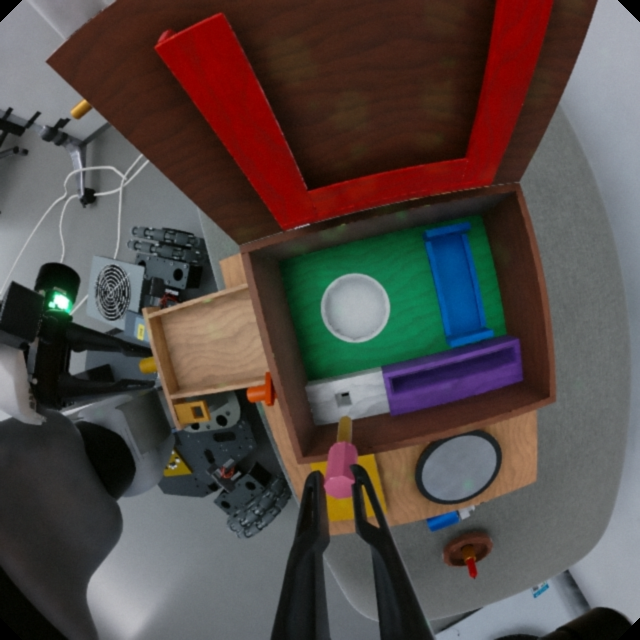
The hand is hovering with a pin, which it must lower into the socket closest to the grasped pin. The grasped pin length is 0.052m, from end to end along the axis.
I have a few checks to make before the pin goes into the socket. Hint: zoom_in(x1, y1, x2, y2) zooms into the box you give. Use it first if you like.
zoom_in(300, 370, 400, 470)
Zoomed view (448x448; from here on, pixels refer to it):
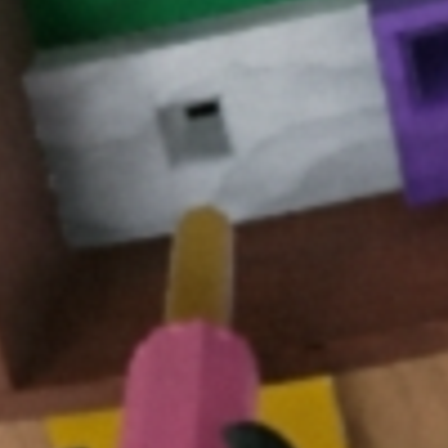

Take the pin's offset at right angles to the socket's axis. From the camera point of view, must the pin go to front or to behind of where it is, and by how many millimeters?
To front, 2 mm

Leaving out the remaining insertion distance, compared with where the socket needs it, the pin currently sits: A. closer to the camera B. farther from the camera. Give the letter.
B

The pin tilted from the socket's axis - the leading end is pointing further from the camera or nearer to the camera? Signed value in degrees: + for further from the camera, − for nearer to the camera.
-5

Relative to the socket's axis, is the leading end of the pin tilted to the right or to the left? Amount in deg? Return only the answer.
Left, 3 degrees

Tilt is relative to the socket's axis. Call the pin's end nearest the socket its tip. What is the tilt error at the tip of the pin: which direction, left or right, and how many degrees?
Left, 3°

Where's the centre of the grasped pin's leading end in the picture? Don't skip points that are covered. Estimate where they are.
(205, 217)

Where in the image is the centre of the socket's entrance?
(197, 134)

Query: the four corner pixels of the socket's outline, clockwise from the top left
(158, 110), (222, 97), (236, 157), (172, 169)

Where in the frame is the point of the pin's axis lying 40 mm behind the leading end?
(188, 439)

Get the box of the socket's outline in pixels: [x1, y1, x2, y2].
[158, 97, 236, 169]

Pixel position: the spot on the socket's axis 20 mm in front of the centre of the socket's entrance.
(184, 196)

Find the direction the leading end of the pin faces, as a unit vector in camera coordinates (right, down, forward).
[0.11, -0.19, 0.98]

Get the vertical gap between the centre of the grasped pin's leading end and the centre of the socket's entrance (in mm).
20 mm

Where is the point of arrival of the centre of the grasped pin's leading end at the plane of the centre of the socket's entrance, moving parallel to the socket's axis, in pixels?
(215, 153)

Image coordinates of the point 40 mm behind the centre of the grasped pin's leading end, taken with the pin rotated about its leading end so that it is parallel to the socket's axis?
(172, 405)

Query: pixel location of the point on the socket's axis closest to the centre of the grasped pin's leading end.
(184, 196)
